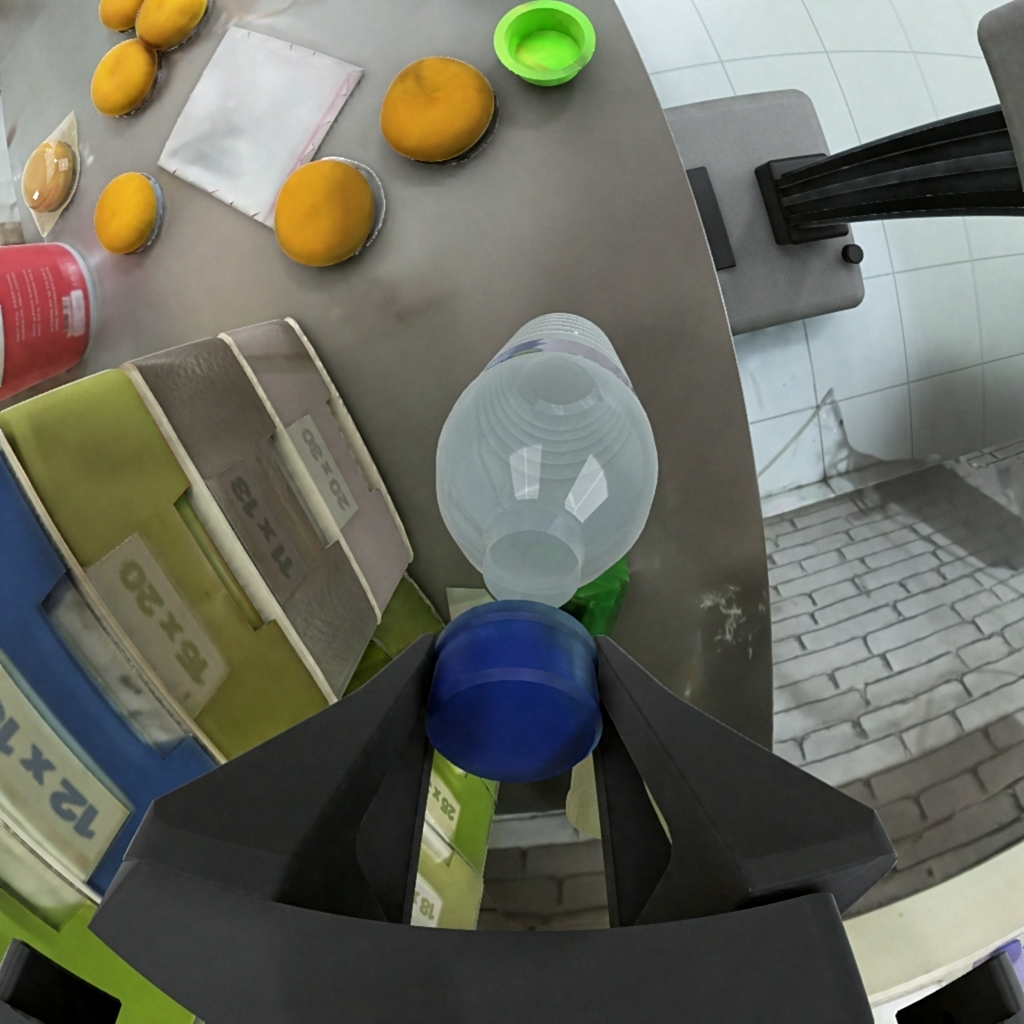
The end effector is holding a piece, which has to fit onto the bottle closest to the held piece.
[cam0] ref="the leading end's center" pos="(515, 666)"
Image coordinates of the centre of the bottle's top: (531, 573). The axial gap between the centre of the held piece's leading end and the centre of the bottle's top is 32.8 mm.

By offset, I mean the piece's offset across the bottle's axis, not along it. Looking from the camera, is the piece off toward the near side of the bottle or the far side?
Far side
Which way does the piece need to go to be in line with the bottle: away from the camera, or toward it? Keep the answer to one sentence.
It needs to go toward the camera.
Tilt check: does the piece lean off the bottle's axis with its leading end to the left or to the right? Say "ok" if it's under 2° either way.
left
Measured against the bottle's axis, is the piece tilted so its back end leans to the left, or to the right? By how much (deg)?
5° right
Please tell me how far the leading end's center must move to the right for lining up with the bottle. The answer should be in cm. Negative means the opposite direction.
0.04
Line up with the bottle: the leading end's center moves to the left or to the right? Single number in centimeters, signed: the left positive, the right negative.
-0.04
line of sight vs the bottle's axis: 33°
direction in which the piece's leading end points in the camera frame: [0.03, -0.43, 0.90]
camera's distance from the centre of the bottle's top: 13.7 cm
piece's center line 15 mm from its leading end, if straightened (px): (507, 718)
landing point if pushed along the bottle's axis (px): (528, 581)
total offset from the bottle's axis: 0.27 cm
